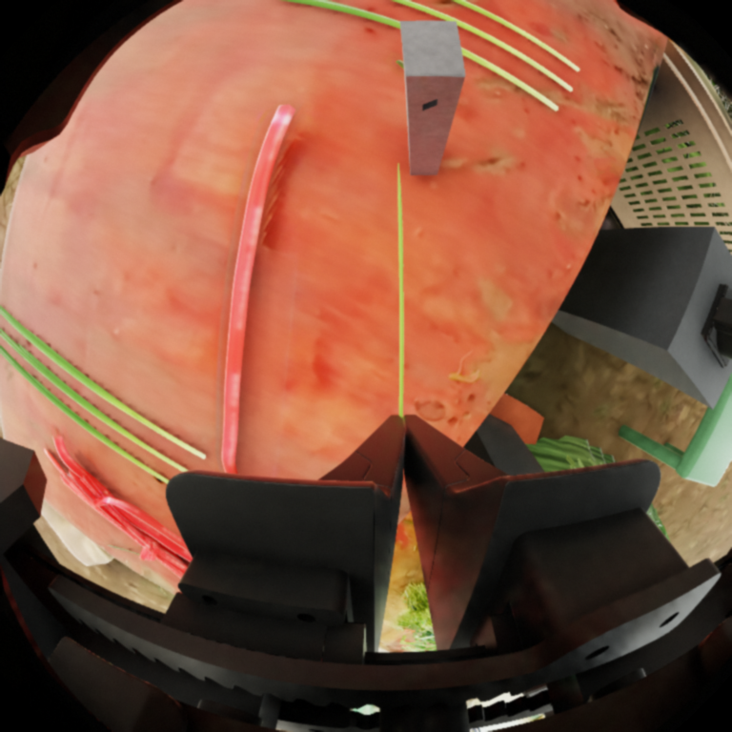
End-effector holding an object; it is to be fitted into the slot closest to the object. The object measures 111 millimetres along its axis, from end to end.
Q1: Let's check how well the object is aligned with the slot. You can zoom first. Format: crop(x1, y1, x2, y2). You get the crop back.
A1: crop(300, 70, 520, 290)
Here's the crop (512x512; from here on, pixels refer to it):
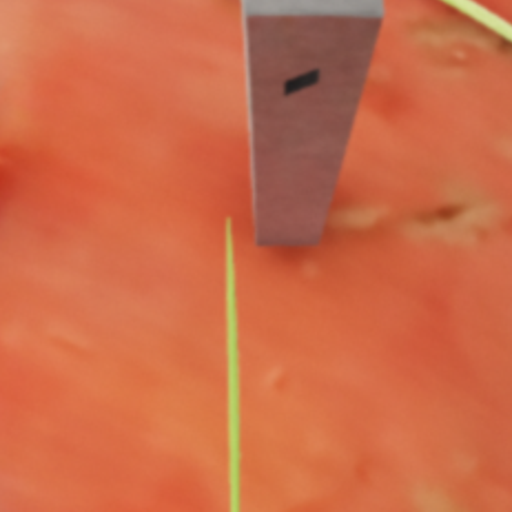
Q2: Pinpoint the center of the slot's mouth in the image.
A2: (301, 82)
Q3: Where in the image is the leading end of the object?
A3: (228, 217)
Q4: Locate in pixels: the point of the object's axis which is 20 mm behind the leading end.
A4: (232, 350)
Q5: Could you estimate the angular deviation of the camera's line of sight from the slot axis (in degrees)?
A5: 62.8
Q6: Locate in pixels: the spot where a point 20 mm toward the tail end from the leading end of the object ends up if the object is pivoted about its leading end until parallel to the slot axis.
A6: (234, 354)
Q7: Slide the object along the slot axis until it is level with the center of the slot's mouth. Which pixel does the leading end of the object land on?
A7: (220, 79)
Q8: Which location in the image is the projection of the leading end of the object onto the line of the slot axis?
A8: (312, 219)
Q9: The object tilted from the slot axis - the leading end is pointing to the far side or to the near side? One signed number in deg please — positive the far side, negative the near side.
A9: 7.7
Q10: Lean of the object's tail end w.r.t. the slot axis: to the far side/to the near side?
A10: near side
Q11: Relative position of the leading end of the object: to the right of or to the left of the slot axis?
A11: left
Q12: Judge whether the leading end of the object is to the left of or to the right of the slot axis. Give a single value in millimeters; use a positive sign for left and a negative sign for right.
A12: 11.5
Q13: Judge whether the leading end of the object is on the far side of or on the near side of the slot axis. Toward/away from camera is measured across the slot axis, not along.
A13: near side
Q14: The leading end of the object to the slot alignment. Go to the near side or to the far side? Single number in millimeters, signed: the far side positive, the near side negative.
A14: 1.9
